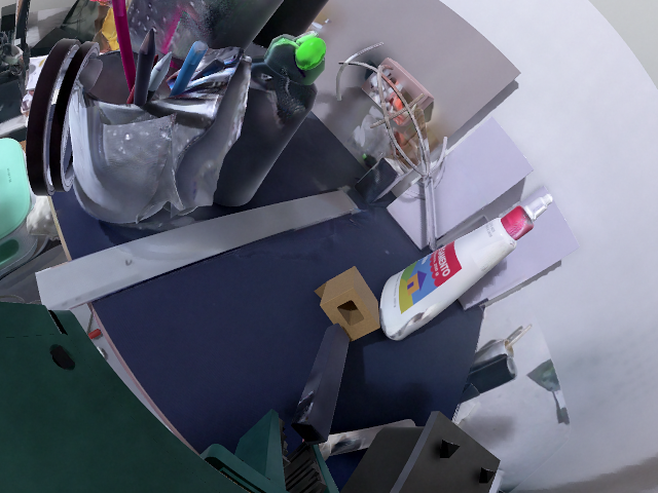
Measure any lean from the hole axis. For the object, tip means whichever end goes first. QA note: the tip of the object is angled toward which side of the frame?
Right
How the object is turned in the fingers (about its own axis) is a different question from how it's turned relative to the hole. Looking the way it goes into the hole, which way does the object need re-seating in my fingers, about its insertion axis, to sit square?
Counterclockwise
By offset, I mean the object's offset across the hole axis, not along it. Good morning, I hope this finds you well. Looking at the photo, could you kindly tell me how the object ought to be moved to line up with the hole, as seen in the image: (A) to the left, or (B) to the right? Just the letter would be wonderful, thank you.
B
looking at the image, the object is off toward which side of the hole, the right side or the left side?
the left side
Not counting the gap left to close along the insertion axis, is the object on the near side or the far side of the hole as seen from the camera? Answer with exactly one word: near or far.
far
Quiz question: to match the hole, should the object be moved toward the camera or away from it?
Toward it
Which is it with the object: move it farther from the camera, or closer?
Move it closer to the camera, 12 mm.
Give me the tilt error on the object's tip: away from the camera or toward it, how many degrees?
Away from the camera, 3°
